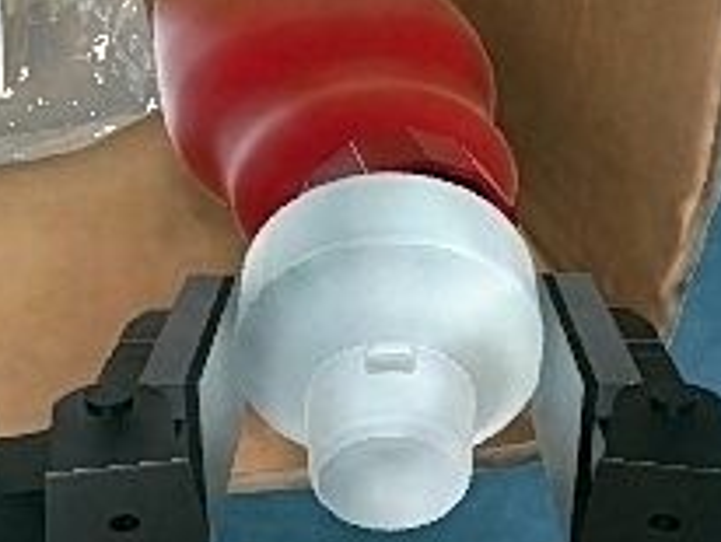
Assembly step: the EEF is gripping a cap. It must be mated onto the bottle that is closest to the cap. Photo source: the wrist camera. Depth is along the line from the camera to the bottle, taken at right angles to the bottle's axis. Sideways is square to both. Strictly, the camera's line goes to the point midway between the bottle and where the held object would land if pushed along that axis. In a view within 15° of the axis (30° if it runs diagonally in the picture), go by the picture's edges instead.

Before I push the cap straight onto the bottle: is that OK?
Not yet. Swing the cap's tail end 14.7° right and 5.6° to the near side, pivoting on its leading end. Move the cap 5.1 mm right and 7.1 mm to the far side. Then slide it straight on.

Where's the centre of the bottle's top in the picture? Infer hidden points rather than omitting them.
(414, 264)

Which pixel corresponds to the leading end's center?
(388, 291)

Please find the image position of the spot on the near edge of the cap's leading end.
(330, 179)

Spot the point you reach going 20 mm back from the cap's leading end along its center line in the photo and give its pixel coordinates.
(389, 392)

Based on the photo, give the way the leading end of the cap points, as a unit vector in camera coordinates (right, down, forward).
[0.04, -0.63, 0.78]

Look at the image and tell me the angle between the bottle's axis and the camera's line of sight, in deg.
31.6

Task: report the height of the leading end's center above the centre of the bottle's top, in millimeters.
15.3

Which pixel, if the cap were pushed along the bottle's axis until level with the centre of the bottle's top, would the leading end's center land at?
(367, 242)

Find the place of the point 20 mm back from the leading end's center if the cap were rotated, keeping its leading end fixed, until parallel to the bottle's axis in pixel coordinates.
(421, 368)
